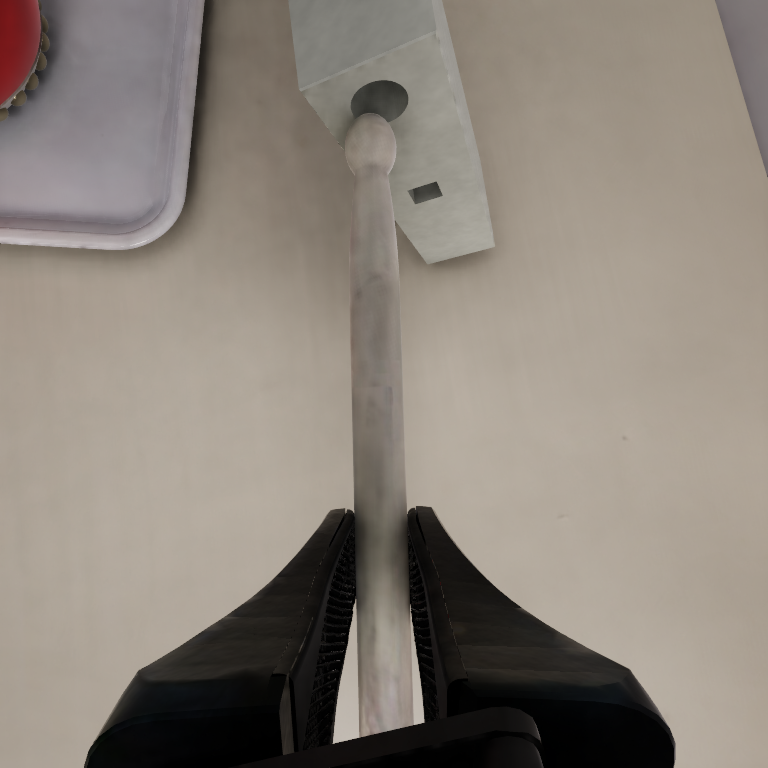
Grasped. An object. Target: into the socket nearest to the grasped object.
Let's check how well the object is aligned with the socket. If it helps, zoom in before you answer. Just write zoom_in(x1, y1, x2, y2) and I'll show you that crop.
zoom_in(280, 20, 540, 280)
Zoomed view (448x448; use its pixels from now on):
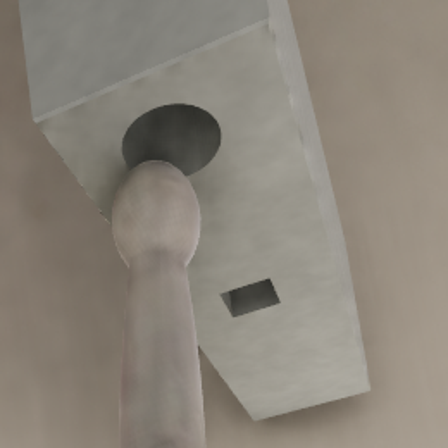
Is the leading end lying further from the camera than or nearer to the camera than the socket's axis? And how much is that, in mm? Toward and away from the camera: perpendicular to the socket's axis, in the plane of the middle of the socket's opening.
3.9 mm further
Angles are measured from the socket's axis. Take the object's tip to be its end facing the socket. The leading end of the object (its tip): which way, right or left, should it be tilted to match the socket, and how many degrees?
Left, 6°
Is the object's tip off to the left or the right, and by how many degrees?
The right, 6°
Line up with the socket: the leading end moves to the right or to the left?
right
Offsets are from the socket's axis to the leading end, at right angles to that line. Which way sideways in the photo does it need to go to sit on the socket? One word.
right
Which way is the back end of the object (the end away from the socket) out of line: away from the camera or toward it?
Away from the camera
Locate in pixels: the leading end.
[154, 168]
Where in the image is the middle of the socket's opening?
[171, 144]
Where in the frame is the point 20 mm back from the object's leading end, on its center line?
[157, 282]
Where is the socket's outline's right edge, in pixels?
[221, 135]
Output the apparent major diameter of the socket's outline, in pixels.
101
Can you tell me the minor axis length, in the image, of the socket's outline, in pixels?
74
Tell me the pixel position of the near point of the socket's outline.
[166, 104]
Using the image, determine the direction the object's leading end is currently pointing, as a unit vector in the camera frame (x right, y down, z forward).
[-0.03, -1.00, 0.08]
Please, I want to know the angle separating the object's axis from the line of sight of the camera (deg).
54
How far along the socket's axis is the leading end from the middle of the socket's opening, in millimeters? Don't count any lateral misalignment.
0.5 mm
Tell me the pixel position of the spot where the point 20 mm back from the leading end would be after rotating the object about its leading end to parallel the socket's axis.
[170, 278]
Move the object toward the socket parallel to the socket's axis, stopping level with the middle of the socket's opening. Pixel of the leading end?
[154, 165]
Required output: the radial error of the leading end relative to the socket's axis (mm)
5.1
